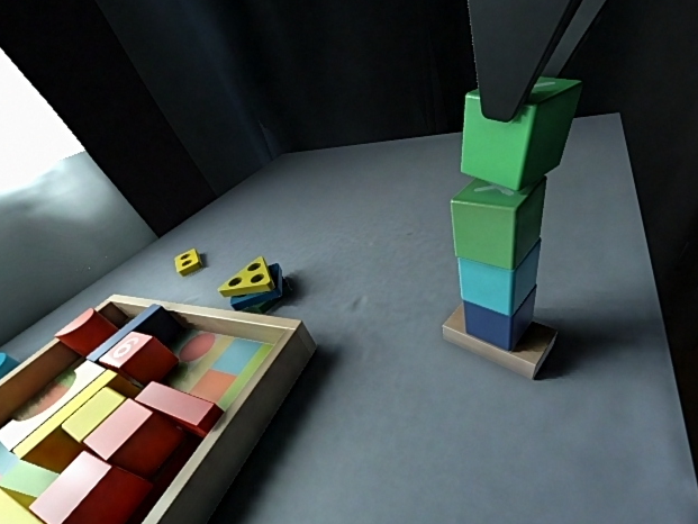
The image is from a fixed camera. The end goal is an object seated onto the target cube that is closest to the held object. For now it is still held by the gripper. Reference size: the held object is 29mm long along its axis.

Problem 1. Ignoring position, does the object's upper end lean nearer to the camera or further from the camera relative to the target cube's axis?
Nearer
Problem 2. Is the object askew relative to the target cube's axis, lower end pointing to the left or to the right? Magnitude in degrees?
7 degrees left
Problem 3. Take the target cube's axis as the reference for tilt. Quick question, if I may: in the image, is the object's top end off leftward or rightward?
It is off 7° rightward.
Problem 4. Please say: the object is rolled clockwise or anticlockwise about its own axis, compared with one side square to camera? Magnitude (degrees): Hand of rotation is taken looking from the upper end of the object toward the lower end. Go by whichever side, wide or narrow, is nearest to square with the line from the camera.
31 degrees clockwise
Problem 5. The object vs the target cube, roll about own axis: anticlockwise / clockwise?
Clockwise
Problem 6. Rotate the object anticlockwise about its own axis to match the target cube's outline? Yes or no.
Yes
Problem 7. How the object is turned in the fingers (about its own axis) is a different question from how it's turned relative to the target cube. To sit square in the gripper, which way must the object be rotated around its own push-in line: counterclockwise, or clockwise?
It must be rotated counterclockwise, by 11 degrees.
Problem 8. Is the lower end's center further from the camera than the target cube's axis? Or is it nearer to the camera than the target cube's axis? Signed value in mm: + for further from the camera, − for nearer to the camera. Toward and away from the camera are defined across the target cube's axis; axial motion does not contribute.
10.2
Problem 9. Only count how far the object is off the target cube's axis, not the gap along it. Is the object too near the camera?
No
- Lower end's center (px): [508, 169]
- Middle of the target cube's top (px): [497, 187]
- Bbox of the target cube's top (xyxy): [448, 169, 549, 209]
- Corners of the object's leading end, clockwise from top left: [459, 172], [500, 149], [560, 165], [518, 193]
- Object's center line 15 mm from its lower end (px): [515, 130]
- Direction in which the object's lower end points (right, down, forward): [0.11, 0.67, 0.73]
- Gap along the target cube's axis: 2.6 mm
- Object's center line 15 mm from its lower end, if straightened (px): [510, 130]
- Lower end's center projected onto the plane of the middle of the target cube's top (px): [508, 175]
